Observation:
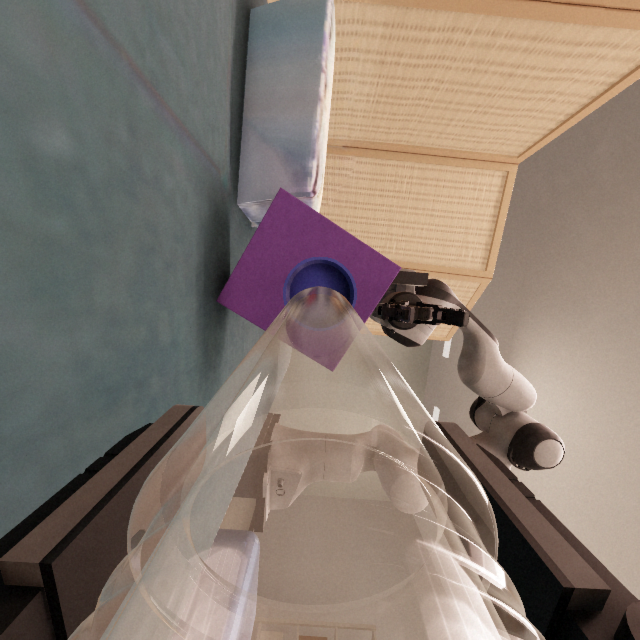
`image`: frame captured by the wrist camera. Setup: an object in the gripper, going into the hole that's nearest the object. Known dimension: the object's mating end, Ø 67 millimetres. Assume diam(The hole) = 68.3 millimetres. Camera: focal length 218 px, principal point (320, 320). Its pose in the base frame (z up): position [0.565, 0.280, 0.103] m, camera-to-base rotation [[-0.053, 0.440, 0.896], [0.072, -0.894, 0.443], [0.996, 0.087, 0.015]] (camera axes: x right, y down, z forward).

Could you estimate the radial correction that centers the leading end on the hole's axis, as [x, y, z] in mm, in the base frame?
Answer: [-13.9, 20.9, -1.2]

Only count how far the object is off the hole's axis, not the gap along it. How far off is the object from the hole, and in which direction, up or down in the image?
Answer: 25 mm down

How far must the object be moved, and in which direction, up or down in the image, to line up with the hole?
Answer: 25 mm up

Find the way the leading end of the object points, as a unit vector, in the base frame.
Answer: [0.75, 0.66, -0.01]

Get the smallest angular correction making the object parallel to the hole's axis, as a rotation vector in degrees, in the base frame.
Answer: [0, 0, -8]

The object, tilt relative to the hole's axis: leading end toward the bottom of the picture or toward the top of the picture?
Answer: Up

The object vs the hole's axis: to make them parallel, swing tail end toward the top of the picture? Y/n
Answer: Yes
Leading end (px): (318, 321)
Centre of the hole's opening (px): (319, 294)
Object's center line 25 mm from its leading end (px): (318, 329)
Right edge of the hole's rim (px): (354, 294)
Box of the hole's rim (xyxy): [285, 259, 353, 328]
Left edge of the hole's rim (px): (285, 294)
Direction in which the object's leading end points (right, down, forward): [0.00, -0.26, 0.97]
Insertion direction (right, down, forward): [0.00, -0.13, 0.99]

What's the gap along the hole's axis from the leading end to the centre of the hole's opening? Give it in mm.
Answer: Can't tell exactly when looking along the axis: about 6 to 29 mm. A look from the side would settle it.
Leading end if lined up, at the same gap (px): (320, 294)
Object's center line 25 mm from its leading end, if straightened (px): (318, 325)
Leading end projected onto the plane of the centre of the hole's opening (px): (318, 319)
